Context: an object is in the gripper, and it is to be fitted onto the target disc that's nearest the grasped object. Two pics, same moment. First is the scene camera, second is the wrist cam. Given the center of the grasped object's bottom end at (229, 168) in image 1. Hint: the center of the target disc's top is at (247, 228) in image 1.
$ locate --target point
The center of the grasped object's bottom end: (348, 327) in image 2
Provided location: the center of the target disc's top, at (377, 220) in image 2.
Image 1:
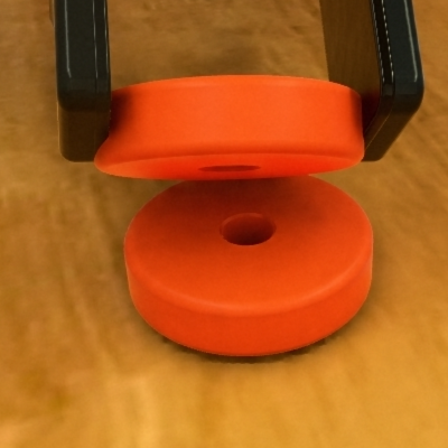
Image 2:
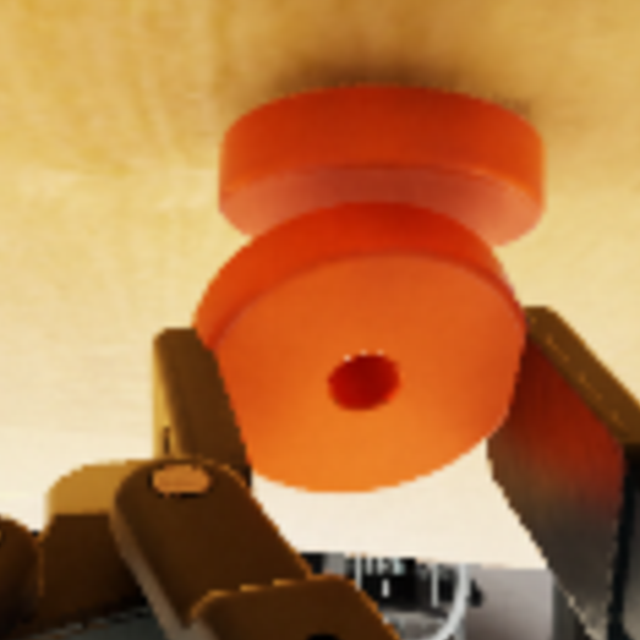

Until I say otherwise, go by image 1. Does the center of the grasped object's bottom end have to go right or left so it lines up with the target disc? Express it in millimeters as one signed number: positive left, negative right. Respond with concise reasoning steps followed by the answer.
Leading end at (229, 168), target disc at (247, 228)
Gap along the axis ≈ 12.5 mm
Pushed straight on, it lands at (234, 241)
Its miss has a component of 14.4 px left
Scale that way ≈ 6.7 px/mm
Offset = 14.4 / 6.7 = 2.1 mm
So: -2.1
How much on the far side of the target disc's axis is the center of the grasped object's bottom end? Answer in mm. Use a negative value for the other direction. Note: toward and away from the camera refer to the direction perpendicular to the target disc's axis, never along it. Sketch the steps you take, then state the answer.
Image 1: leading end at (229, 168), target disc at (247, 228)
Image 2: leading end at (348, 327), target disc at (377, 220)
Let g be the gap along the axis, d the offset away from image 1's camera, and s the offset to the right in image 1
s ≈ -2.2 mm
In image 1 it looks 8.5 mm out along the axis: 0.82 g + 0.57 d + 0.01 s = 8.5
In image 2 it looks 12.6 mm out along the axis: 0.95 g - 0.3 d + 0.1 s = 12.6
Solving: g = 12.5 mm, d = -3.1 mm
So: -3.1
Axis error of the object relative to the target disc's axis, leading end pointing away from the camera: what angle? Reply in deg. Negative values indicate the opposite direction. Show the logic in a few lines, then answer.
If it were straight, the object would be seen about 59° from end-on
It's seen about 96° from end-on
Its rear end leans 96 - 59 = 37° away from the camera, so its leading end points towards the camera
So: -37
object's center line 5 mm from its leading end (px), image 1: (228, 132)
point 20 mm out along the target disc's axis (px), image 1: (241, 109)
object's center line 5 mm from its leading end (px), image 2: (356, 355)
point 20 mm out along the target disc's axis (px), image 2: (373, 387)
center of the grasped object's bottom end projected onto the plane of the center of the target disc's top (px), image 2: (351, 225)
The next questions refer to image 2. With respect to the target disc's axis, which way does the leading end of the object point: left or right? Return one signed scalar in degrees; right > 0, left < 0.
-12
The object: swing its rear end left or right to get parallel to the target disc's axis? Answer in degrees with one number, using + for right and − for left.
-12
